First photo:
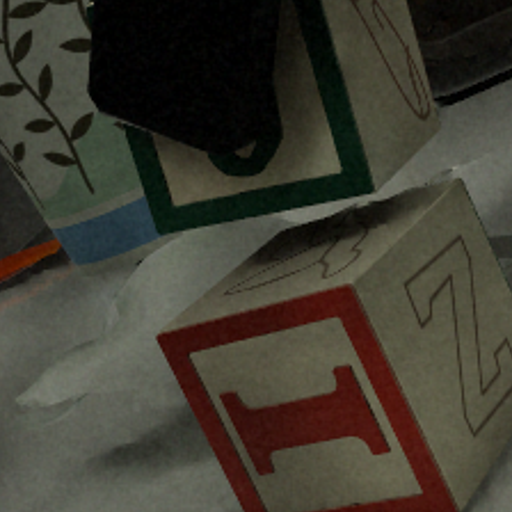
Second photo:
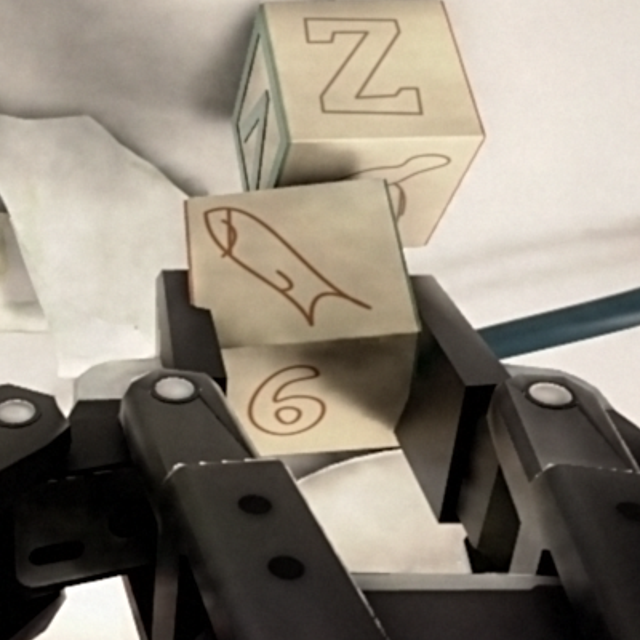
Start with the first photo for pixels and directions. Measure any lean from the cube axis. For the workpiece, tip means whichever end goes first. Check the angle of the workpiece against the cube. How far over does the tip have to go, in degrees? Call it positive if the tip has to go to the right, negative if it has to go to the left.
+9°
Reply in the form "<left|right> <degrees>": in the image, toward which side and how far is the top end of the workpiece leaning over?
right 9
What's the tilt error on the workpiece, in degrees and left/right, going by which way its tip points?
9° left
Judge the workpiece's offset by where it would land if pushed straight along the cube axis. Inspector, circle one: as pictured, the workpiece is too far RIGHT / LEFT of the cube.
Right
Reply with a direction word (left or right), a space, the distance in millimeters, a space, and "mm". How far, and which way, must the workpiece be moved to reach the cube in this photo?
left 3.4 mm
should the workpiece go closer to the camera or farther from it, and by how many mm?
closer to the camera, 13.3 mm
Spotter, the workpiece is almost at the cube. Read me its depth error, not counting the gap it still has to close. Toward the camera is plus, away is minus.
-13.3 mm
